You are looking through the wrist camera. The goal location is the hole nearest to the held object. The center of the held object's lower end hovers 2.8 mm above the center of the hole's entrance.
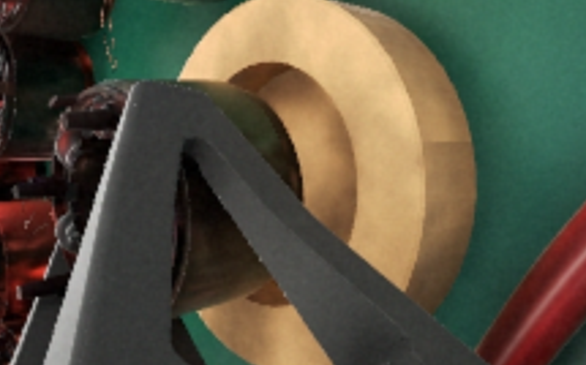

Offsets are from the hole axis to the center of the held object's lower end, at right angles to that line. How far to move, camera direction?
7 mm toward the camera.

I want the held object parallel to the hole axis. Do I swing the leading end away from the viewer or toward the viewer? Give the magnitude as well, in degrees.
away, 1°

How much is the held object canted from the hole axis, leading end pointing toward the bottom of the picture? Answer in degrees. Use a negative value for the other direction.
-4

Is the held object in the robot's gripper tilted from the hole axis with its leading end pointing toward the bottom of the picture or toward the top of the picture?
up

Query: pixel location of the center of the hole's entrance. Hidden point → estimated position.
(262, 184)

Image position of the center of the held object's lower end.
(231, 188)

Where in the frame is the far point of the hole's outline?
(190, 187)

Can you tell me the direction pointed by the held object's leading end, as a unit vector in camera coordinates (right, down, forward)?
[0.73, -0.10, 0.68]

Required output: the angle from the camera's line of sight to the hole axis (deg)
48°

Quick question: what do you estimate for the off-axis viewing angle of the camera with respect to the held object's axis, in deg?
51°

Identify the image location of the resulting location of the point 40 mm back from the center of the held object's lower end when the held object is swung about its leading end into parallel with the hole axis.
(67, 196)

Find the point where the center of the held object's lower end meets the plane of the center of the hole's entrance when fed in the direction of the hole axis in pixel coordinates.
(241, 187)
